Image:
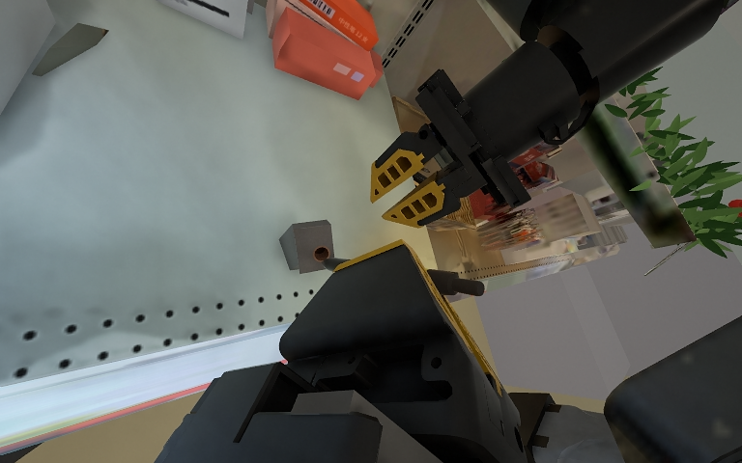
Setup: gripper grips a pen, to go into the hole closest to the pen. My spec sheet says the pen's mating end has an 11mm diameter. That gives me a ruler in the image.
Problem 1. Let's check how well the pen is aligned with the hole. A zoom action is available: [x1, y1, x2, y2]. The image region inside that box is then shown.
[270, 220, 370, 320]
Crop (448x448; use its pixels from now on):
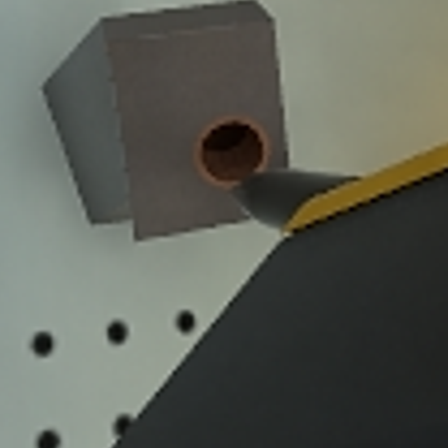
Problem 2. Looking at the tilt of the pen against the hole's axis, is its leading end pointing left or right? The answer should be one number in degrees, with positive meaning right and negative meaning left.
-21
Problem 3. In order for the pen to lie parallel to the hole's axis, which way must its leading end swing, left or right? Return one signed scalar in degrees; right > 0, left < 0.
+21
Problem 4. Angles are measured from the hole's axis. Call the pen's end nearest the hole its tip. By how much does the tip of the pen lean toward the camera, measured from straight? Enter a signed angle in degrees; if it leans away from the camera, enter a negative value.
-7°
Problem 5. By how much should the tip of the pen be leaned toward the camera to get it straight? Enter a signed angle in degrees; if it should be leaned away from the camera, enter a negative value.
7°
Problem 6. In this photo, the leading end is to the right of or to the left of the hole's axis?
Left
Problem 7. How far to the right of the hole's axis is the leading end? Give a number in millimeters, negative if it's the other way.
-2
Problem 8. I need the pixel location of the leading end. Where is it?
(237, 191)
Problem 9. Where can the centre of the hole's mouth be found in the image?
(232, 152)
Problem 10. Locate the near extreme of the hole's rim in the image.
(220, 124)
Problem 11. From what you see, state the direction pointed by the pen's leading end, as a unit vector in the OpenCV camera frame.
[-0.59, 0.04, 0.81]
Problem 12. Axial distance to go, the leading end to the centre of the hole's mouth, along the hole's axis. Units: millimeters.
Unclear from this far: about 10 to 34 mm. A closer look would settle it.
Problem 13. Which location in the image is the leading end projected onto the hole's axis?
(245, 181)
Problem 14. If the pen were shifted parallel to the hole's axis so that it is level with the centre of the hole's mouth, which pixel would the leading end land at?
(225, 162)
